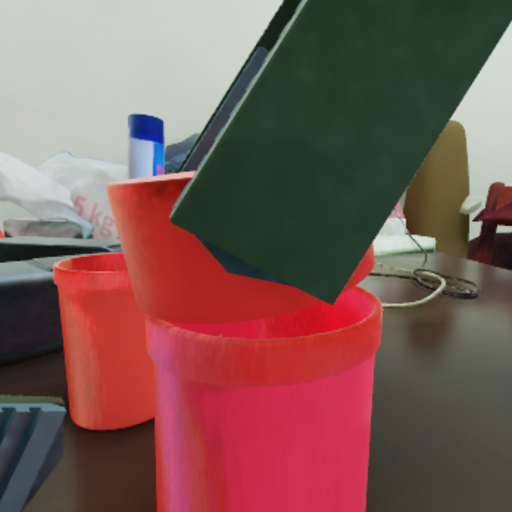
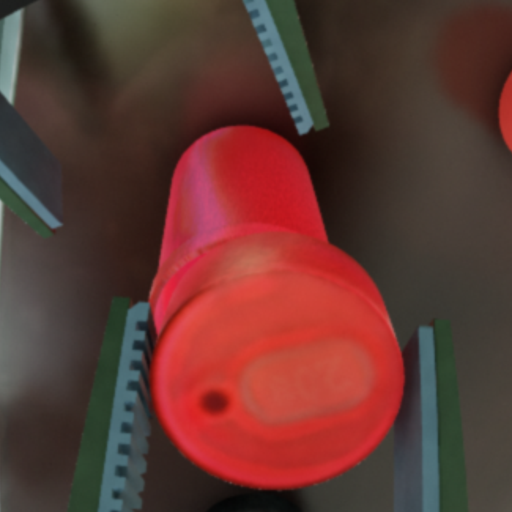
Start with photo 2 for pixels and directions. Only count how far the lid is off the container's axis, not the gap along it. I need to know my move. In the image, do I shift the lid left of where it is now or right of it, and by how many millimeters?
Left of it, 6 mm
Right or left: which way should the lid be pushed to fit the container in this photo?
It should be pushed to the left.
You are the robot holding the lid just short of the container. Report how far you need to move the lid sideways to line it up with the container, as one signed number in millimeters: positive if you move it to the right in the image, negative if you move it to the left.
-6 mm
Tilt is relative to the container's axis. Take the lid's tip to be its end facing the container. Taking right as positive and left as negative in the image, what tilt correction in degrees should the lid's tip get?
-2.7°
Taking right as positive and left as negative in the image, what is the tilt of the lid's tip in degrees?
2.7°
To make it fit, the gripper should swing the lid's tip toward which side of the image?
Left
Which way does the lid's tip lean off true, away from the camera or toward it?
Away
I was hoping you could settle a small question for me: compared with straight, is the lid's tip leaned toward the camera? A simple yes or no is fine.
No
